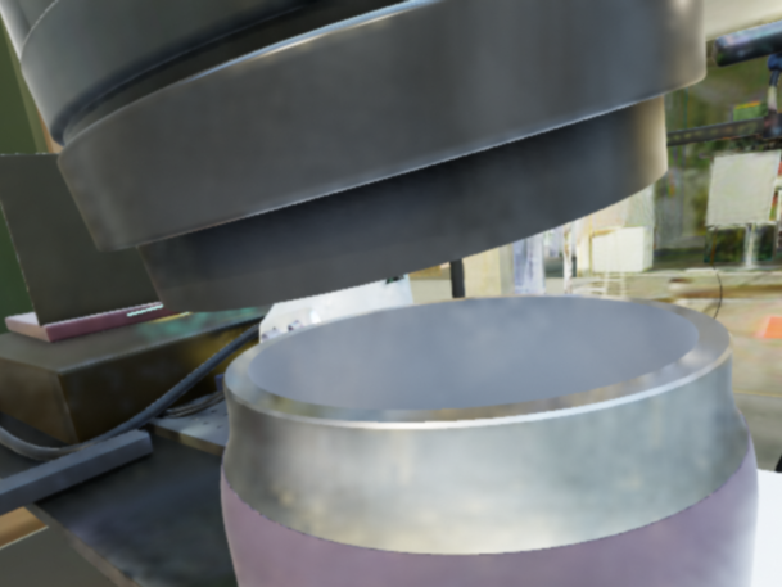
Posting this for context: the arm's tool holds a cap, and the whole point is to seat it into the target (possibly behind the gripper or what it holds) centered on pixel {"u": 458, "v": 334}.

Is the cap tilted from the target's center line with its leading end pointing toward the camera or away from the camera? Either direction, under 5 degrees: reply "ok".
Away
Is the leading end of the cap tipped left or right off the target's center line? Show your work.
Leading end at [400, 224]
20 mm back along its center line: [362, 74]
If it were straight, that would be at [384, 72]
The difference has a component of 20.8 px left
At about 7.43 px/mm, that's 20.8 / 7.43 = 2.8 mm
Its top leans asin(2.8 / 20) = 8° that way, so its leading end points right
Final answer: Right
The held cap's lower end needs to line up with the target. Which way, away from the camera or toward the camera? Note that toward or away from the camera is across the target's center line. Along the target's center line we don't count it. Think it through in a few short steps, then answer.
Leading end at [400, 224], target at [458, 334]
Gap along the axis ≈ 19.0 mm
Pushed straight in, it lands at [413, 349]
Its miss has a component of 10.6 px toward the camera
Scale that way ≈ 1.43 px/mm
Offset = 10.6 / 1.43 = 7.4 mm
Final answer: Away
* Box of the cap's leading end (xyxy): [163, 158, 665, 312]
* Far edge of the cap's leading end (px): [402, 202]
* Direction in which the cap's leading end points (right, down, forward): [0.26, 0.89, 0.37]
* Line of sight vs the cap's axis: 83 degrees
